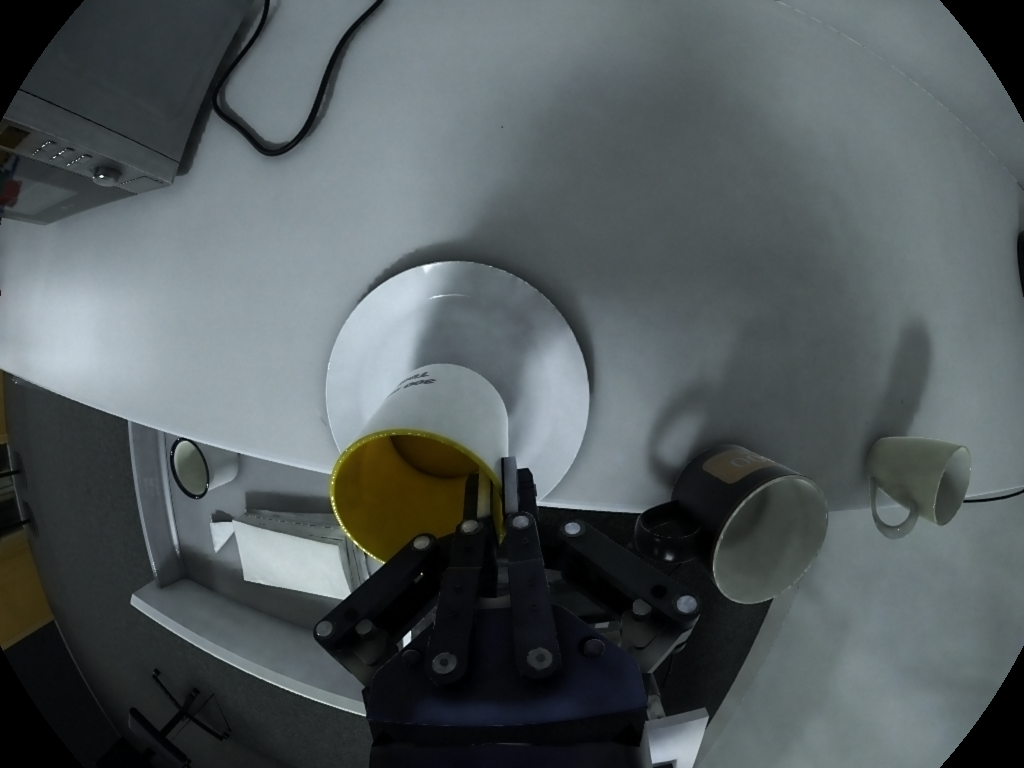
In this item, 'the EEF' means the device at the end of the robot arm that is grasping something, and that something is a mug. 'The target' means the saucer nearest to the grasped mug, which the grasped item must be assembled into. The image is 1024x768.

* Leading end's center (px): [446, 421]
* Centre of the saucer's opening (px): [450, 400]
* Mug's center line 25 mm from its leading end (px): [440, 439]
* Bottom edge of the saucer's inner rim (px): [454, 525]
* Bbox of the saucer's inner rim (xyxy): [330, 265, 585, 525]
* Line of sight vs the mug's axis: 27°
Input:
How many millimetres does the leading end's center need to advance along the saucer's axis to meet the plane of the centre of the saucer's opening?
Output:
Unclear when looking along the axis: probably 9 to 37 mm. A side view would settle it.
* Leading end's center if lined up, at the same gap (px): [445, 403]
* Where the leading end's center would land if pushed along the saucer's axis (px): [450, 418]
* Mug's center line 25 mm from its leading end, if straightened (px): [437, 429]
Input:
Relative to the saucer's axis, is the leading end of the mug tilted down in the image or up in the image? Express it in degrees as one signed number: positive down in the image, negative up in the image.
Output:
-15
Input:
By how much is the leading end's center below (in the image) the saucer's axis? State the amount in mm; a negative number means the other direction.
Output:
12.2
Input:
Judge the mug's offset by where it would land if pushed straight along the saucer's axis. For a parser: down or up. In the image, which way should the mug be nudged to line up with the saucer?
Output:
up
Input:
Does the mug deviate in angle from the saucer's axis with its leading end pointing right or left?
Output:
Left
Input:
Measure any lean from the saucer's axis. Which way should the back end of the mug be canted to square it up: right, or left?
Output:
It should be canted left.
